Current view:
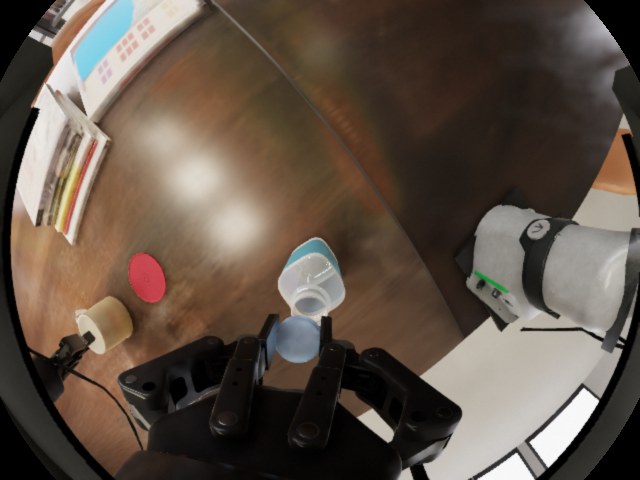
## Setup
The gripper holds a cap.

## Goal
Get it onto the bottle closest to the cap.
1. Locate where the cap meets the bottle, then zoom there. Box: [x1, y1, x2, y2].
[260, 260, 360, 360]
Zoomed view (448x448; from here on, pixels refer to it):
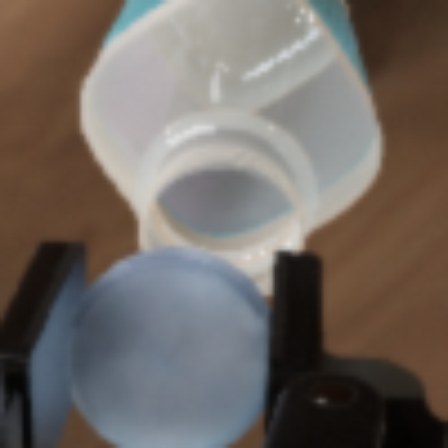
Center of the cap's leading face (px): (176, 343)
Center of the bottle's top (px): (221, 238)
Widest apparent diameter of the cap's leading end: 200 px
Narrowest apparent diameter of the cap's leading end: 191 px
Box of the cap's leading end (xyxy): [77, 246, 277, 438]
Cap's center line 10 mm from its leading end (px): (171, 355)
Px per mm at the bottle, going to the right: 6.2
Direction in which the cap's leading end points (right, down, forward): [0.00, 0.22, 0.97]
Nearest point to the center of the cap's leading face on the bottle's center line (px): (217, 278)
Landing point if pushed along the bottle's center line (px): (183, 300)

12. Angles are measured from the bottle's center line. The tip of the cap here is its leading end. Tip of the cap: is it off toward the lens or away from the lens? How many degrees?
Away from the lens, 22°

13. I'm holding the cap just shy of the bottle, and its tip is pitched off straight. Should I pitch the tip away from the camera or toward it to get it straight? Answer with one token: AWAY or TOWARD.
TOWARD

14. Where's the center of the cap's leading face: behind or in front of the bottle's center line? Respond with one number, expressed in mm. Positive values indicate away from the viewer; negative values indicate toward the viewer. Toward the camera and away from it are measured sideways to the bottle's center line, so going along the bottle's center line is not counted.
12.6

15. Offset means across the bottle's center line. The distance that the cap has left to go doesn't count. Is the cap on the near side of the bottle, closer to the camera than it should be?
No
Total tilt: 22°
